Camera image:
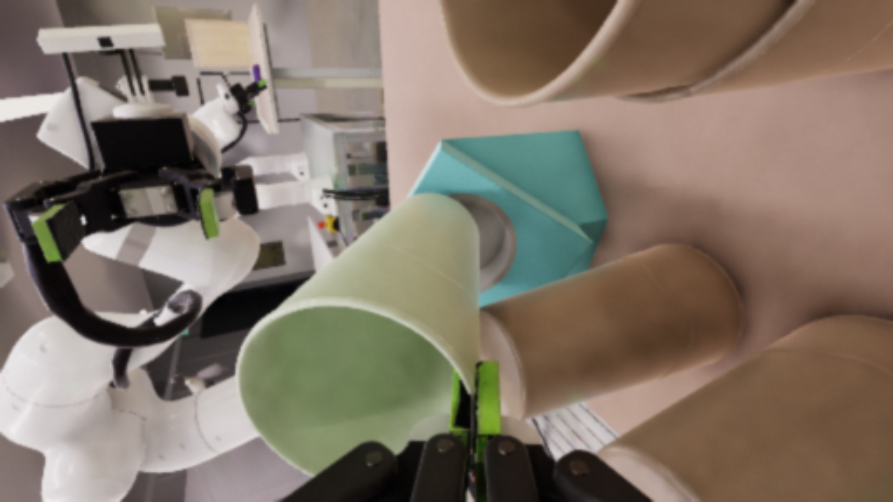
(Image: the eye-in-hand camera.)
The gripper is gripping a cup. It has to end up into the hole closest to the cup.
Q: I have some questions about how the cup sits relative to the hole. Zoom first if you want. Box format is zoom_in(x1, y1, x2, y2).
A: zoom_in(230, 80, 640, 490)
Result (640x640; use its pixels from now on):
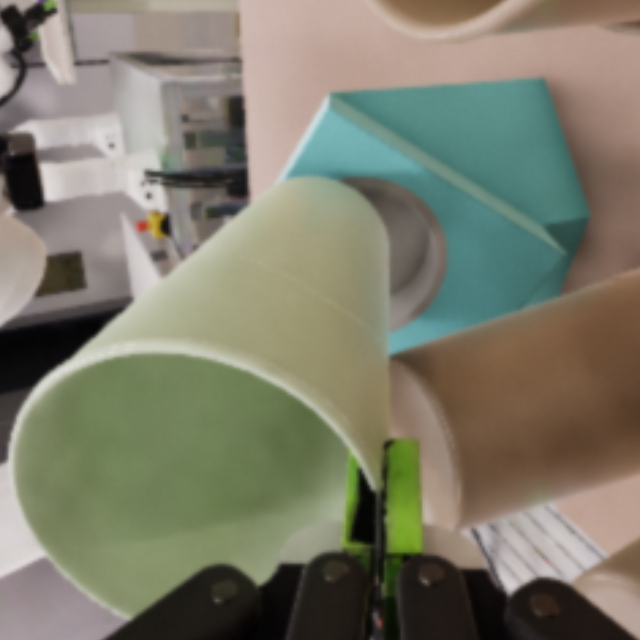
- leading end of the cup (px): (314, 246)
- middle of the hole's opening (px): (360, 261)
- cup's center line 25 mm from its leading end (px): (304, 269)
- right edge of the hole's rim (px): (437, 261)
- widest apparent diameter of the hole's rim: 155 px
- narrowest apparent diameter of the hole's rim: 142 px
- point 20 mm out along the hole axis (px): (361, 279)
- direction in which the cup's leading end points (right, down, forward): [0.14, -0.41, 0.90]

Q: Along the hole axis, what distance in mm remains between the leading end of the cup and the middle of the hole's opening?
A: Unclear from this far: about 0 to 18 mm. A closer look would help.
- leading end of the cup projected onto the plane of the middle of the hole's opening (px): (315, 241)

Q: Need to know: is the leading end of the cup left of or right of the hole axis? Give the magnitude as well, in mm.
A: left, 21 mm

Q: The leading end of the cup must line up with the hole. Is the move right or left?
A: right

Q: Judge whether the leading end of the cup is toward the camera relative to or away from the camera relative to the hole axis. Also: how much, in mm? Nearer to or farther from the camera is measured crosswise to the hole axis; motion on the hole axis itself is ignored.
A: toward, 10 mm
